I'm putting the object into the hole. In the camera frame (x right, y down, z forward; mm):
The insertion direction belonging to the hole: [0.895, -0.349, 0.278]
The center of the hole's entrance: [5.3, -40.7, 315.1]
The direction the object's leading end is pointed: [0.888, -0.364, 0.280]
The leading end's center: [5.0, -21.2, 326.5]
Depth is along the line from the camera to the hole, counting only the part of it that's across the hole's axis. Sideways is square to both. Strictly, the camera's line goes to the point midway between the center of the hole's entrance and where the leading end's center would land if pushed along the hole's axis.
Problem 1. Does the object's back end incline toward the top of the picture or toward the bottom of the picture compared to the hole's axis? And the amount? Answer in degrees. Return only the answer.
1 degree down
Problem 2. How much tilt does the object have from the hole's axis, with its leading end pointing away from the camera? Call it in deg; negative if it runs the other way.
0
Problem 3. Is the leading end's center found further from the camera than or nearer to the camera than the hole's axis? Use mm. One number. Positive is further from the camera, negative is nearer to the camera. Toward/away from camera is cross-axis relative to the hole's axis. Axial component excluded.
11
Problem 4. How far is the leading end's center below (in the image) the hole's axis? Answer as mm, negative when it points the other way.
19
